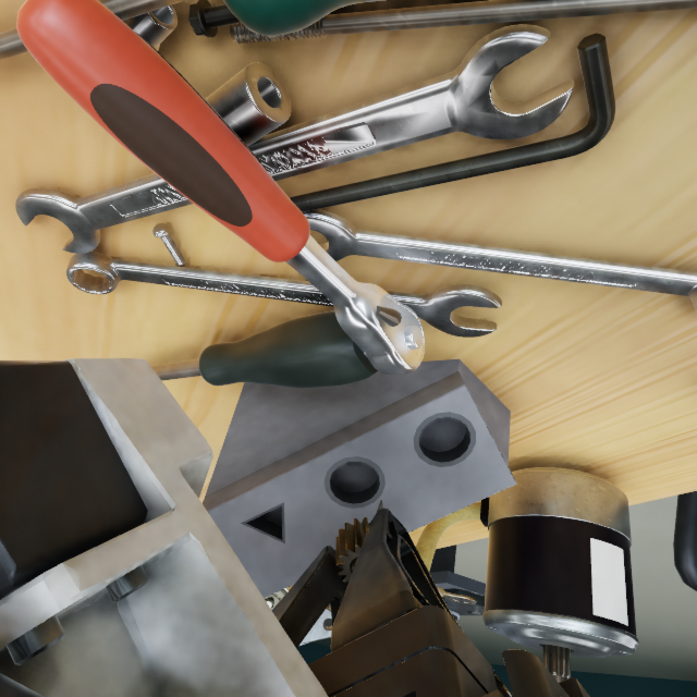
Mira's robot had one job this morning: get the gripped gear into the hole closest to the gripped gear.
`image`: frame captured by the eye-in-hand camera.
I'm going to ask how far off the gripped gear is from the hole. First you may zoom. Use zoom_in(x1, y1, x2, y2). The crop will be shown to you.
zoom_in(260, 400, 440, 580)
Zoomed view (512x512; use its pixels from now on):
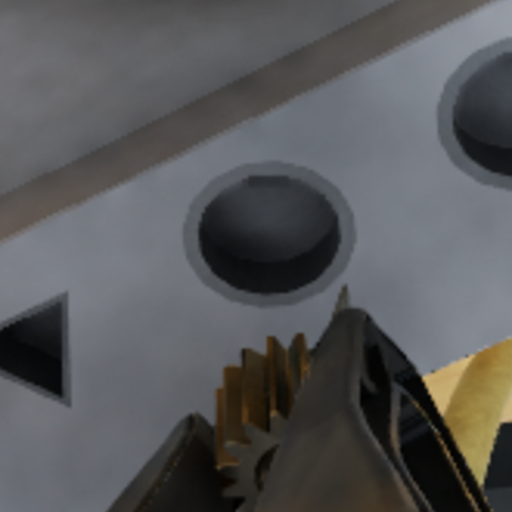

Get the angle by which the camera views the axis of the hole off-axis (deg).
35

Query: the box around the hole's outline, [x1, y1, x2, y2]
[198, 175, 340, 294]

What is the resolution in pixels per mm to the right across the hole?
7.0

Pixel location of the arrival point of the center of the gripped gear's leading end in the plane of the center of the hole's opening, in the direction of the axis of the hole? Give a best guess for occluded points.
[281, 218]

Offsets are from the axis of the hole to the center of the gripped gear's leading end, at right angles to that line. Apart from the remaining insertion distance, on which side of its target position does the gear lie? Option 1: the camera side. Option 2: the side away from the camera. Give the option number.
1

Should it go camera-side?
No.

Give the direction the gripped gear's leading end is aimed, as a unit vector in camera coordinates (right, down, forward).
[-0.03, -0.38, 0.93]

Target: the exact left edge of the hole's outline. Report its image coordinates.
[197, 239]

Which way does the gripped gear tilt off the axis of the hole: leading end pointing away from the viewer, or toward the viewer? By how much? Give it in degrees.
1° toward

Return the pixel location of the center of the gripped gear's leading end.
[292, 393]
